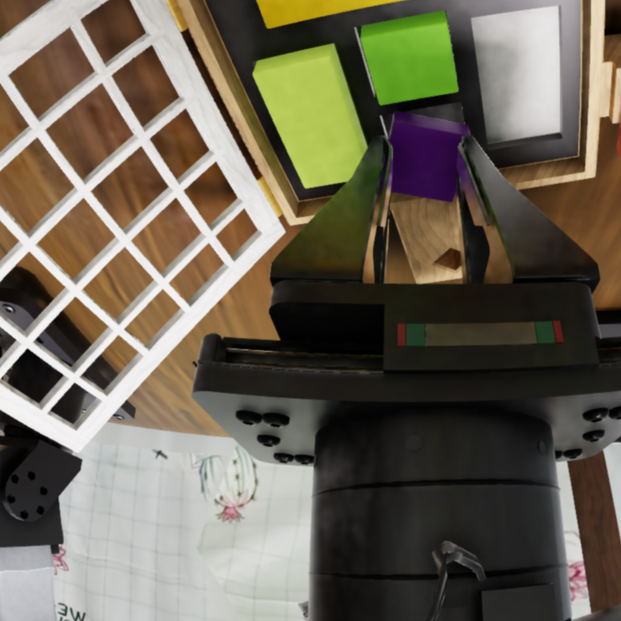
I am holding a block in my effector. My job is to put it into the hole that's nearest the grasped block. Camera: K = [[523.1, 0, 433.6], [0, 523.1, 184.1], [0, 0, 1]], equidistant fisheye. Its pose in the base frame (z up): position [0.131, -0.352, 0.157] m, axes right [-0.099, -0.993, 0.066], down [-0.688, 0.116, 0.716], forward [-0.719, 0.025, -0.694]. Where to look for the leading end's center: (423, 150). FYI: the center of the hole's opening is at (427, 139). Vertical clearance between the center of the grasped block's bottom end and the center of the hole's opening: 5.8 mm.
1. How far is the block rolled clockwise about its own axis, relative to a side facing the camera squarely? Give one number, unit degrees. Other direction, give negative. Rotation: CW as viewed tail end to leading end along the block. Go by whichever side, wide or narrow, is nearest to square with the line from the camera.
15.4
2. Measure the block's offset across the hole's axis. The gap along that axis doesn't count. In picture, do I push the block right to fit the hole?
Yes
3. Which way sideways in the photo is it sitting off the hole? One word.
left
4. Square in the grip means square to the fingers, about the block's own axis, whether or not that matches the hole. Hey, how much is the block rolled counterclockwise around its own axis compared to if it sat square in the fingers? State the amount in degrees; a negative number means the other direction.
-10.4
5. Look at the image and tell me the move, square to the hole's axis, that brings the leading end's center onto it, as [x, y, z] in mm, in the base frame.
[0.2, -1.7, 0.0]
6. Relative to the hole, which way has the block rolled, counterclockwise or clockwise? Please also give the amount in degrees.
23.0° clockwise
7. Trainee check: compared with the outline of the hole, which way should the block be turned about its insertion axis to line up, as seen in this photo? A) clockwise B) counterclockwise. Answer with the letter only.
B
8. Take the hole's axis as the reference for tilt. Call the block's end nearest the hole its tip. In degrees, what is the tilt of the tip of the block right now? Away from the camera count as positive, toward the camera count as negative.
+15.4°
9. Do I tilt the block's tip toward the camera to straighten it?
Yes.
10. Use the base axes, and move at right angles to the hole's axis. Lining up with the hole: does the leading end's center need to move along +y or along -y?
-y
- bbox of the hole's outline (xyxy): [379, 101, 471, 173]
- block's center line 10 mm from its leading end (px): (424, 163)
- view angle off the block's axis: 26.8°
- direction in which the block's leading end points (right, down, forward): [-0.04, -0.51, 0.86]
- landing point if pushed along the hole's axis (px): (422, 140)
